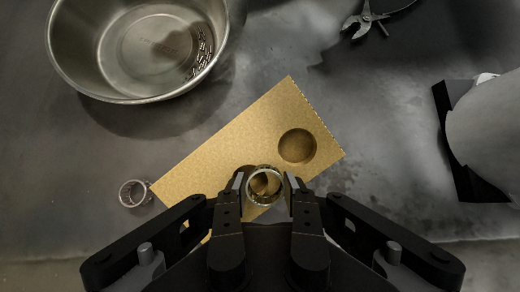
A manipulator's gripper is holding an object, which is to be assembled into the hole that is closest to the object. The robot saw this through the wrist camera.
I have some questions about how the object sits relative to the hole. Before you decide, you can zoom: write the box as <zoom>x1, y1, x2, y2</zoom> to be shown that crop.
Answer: <zoom>210, 130, 320, 240</zoom>
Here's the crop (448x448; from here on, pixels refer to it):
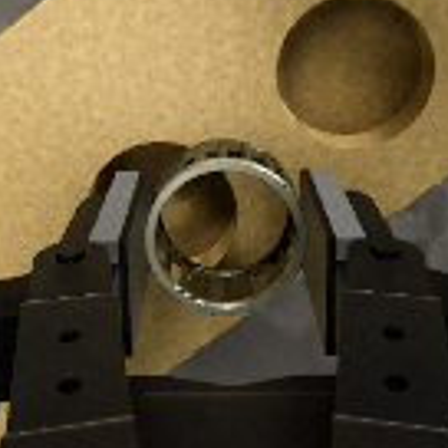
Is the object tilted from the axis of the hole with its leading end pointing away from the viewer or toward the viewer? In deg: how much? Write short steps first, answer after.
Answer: If it were straight, the object would be seen about 22° from end-on
It's seen about 19° from end-on
Its rear end leans 22 - 19 = 3° toward the viewer, so its leading end points away from the viewer
So: away, 3 deg
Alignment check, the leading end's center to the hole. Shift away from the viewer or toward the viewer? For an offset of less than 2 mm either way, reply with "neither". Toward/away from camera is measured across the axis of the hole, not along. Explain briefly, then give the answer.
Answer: Leading end at [224, 209], hole at [161, 214]
Gap along the axis ≈ 1.8 mm
Pushed straight in, it lands at [224, 206]
Its miss has a component of 13.6 px toward the viewer
Scale that way ≈ 4.07 px/mm
Offset = 13.6 / 4.07 = 3.3 mm
So: away
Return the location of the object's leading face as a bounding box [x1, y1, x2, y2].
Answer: [152, 138, 297, 278]
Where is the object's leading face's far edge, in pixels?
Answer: [217, 278]
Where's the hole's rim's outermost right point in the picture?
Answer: [237, 221]
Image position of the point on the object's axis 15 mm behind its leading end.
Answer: [225, 234]
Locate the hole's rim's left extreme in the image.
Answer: [86, 207]
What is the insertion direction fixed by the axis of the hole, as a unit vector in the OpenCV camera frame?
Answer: [0.02, -0.19, 0.98]
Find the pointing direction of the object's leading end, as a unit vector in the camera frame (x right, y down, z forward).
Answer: [0.02, -0.14, 0.99]
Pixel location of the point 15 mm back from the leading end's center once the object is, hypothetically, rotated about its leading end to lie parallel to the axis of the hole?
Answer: [225, 237]
